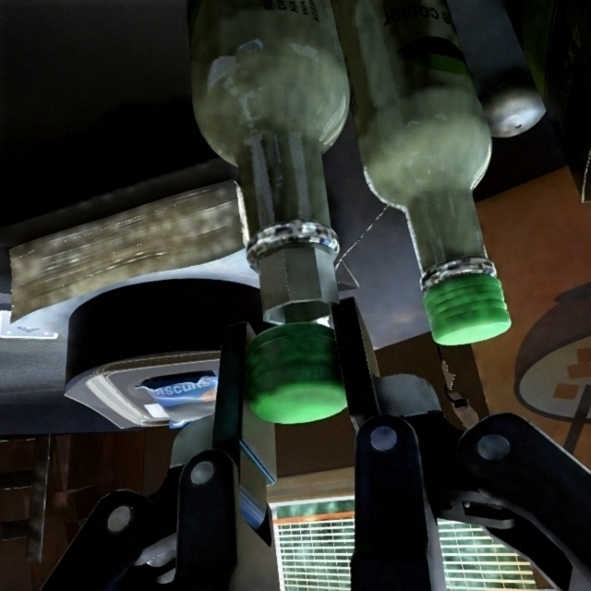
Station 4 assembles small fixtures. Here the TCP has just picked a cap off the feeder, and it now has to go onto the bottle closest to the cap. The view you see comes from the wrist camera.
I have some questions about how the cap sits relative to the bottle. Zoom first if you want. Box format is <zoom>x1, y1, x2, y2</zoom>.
<zoom>190, 270, 370, 450</zoom>
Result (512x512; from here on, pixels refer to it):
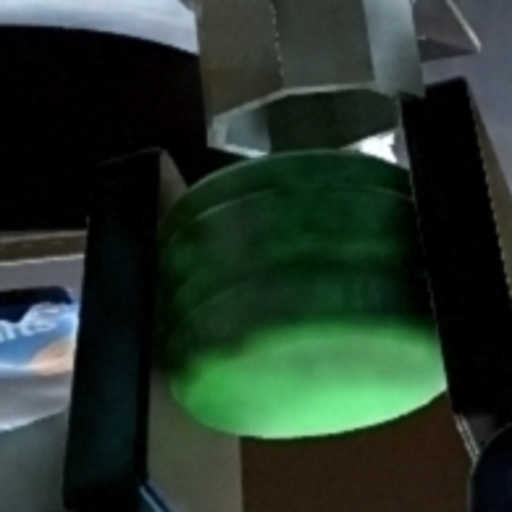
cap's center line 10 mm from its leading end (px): (308, 312)
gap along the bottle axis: 7.1 mm
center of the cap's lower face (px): (295, 211)
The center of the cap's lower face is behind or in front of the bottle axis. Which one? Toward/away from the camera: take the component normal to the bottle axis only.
behind
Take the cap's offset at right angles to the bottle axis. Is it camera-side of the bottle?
No.
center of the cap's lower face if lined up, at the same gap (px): (327, 197)
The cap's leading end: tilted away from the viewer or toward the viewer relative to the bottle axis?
away
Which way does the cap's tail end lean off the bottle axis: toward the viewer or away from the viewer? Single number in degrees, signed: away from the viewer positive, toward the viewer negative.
-12
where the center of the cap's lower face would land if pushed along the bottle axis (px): (285, 138)
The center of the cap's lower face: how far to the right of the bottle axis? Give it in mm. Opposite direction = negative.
-3.0
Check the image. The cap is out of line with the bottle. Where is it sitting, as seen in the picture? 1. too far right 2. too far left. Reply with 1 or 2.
2
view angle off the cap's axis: 63 degrees
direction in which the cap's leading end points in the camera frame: [-0.12, -0.83, 0.54]
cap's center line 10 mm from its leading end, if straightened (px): (309, 319)
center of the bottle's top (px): (316, 122)
